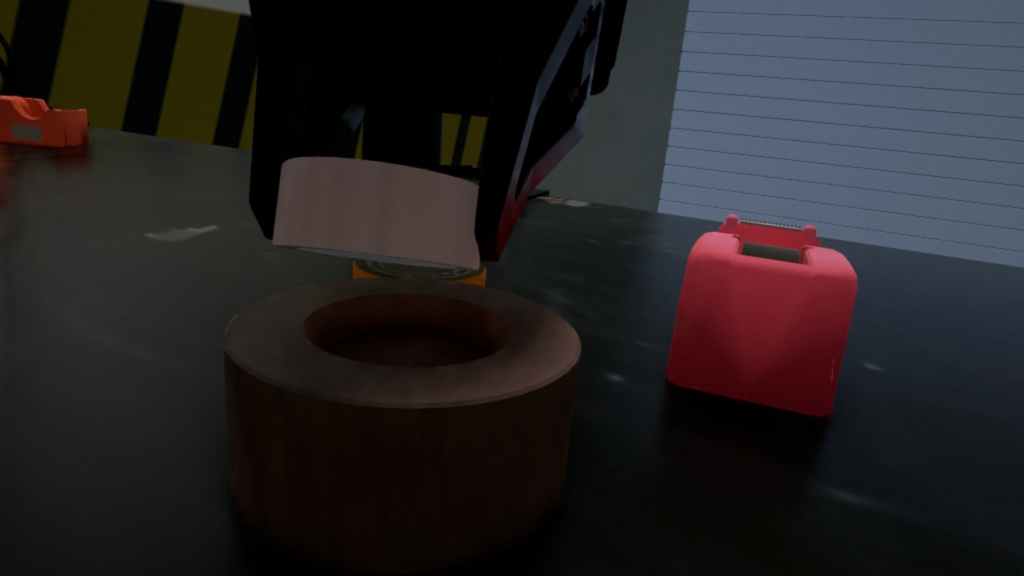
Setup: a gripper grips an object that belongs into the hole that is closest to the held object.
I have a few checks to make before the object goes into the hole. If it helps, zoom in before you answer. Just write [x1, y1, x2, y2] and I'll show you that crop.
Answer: [130, 20, 640, 530]
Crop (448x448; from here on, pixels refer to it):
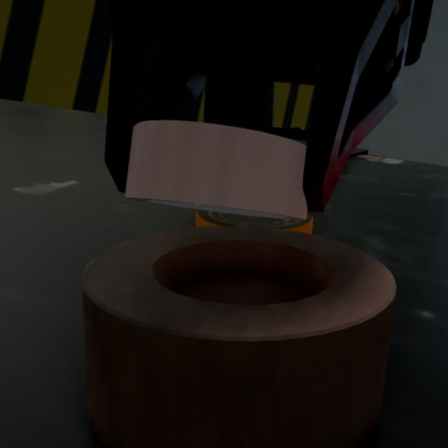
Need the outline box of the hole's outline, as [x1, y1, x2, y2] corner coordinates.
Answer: [152, 240, 335, 305]
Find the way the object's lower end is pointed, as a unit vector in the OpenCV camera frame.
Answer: [-0.11, 0.99, -0.01]
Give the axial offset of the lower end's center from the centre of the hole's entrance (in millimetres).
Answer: 14.4 mm
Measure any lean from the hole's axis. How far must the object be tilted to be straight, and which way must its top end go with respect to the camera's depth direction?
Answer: 17 degrees, top end toward the camera
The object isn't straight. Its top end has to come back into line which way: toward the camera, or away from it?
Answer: toward
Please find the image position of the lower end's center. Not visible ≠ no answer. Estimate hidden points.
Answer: (218, 209)
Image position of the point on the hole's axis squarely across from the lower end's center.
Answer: (248, 213)
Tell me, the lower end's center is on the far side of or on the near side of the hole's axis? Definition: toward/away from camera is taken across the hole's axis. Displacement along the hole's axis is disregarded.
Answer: far side
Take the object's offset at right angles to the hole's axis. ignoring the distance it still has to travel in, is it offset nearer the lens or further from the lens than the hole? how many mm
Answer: further from the lens, 2.4 mm
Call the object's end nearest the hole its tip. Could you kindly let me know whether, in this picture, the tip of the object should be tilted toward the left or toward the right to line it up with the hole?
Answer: The tip should be tilted toward the right.
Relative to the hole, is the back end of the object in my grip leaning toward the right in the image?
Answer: Yes
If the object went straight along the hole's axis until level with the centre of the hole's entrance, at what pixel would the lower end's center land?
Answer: (216, 264)
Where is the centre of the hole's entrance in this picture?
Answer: (246, 268)
